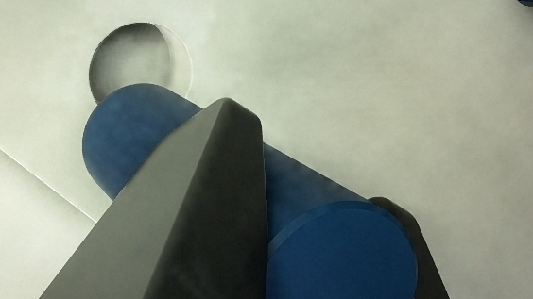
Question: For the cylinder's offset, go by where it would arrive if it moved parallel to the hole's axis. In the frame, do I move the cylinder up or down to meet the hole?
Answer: up
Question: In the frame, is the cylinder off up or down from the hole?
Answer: down
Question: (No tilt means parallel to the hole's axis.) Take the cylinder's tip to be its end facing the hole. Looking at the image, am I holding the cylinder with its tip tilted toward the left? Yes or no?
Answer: Yes
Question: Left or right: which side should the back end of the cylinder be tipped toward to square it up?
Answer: Left
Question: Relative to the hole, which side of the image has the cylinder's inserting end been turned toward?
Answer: Left
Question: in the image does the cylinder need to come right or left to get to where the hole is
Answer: right
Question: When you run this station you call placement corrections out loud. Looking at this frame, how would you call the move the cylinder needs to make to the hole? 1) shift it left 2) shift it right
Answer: 2
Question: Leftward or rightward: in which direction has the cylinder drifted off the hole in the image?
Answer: Leftward
